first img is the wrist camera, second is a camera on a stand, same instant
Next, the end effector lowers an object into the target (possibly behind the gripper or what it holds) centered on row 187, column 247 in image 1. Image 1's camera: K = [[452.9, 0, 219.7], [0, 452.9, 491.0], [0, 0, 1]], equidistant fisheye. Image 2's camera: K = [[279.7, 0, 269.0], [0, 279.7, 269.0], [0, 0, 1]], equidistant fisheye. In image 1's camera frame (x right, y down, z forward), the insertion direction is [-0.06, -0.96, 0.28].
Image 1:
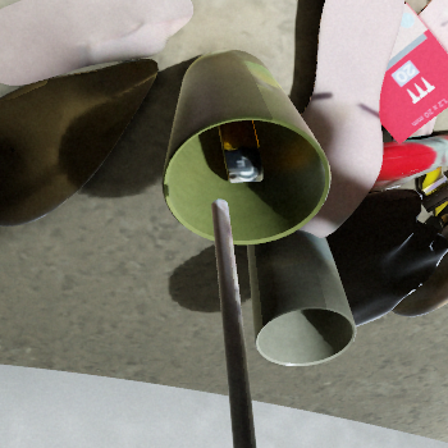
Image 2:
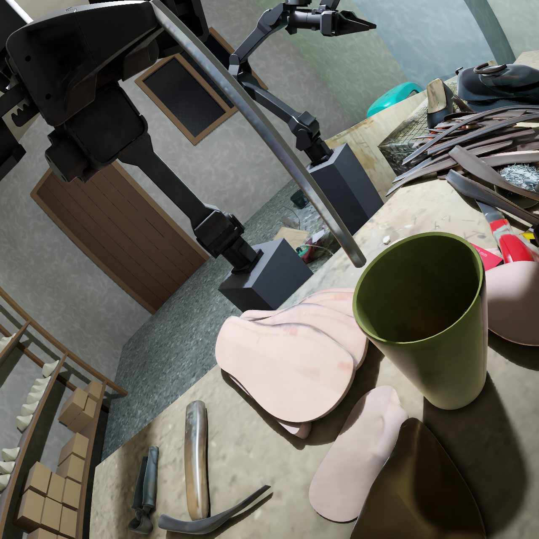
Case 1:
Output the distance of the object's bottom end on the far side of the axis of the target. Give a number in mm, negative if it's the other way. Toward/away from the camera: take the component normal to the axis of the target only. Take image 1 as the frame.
-13.9
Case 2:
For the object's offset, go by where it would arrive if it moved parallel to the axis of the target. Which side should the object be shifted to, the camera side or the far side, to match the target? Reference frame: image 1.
The far side, 13.9 mm.
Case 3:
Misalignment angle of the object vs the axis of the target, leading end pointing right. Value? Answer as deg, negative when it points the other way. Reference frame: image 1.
0
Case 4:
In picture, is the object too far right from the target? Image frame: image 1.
No
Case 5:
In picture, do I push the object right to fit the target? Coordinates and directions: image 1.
Yes
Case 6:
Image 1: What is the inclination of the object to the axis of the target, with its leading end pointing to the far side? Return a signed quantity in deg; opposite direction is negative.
-1
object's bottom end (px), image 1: (219, 203)
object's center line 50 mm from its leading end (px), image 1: (230, 300)
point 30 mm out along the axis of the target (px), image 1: (255, 228)
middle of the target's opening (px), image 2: (414, 280)
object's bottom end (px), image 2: (361, 264)
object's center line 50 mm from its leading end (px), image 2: (298, 172)
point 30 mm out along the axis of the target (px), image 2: (392, 237)
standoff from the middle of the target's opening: 28.6 mm
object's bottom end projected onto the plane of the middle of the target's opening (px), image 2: (385, 302)
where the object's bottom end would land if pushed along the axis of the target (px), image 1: (215, 165)
